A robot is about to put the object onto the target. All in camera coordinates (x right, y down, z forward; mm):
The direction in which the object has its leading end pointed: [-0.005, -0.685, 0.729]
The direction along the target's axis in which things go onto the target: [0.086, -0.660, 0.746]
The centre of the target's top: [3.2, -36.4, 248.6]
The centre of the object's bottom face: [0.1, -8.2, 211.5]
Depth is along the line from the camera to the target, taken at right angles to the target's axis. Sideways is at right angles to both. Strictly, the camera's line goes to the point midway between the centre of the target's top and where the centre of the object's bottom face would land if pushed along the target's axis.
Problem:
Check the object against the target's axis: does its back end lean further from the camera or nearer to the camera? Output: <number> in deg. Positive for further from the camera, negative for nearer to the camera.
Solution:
1.1

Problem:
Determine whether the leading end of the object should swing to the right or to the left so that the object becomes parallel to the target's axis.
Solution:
right

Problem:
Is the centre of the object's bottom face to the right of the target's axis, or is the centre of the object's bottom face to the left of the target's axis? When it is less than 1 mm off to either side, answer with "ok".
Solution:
ok

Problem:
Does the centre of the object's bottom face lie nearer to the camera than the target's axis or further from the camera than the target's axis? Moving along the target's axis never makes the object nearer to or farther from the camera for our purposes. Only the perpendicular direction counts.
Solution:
nearer
